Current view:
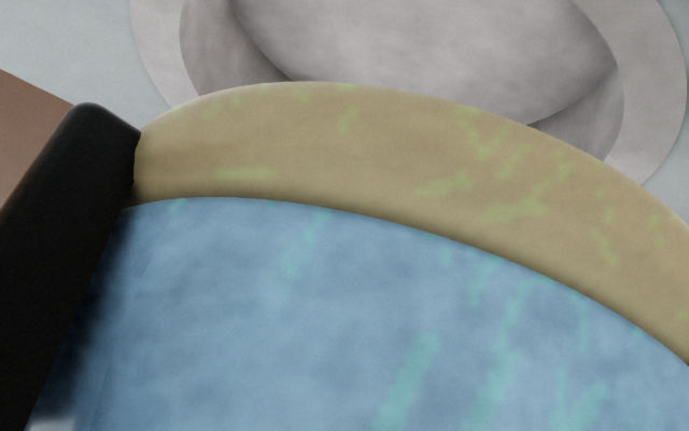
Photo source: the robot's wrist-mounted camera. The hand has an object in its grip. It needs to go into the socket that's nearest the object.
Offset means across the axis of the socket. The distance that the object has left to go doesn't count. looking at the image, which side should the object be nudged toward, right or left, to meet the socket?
left

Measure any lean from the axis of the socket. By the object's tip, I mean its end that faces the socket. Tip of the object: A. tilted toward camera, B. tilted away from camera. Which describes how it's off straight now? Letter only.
B

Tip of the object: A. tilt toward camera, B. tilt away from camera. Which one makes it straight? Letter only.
A

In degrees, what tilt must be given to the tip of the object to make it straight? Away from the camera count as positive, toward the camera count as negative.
-5°

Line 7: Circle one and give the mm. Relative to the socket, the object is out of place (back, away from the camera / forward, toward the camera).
Forward, toward the camera, 17.8 mm

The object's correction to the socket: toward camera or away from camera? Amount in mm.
Away from camera, 17.8 mm.

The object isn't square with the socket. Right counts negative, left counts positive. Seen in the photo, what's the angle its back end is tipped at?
3°
